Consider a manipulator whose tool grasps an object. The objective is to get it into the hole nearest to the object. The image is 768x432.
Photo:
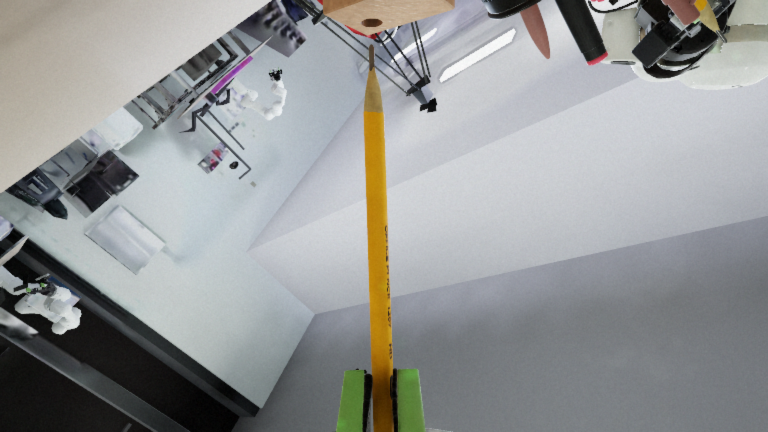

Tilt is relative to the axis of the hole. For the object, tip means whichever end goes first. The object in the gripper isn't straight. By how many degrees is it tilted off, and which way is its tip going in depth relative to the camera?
6°, tip away from the camera

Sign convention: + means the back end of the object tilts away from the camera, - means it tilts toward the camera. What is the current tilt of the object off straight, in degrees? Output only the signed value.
-6
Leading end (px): (371,44)
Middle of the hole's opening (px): (371,22)
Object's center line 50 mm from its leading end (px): (375,179)
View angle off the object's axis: 65°
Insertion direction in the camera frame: [-0.03, -1.00, -0.02]
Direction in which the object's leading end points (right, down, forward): [-0.03, -1.00, 0.08]
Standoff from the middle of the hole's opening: 9 mm
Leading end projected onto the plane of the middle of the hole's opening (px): (370,21)
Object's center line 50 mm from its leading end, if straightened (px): (376,181)
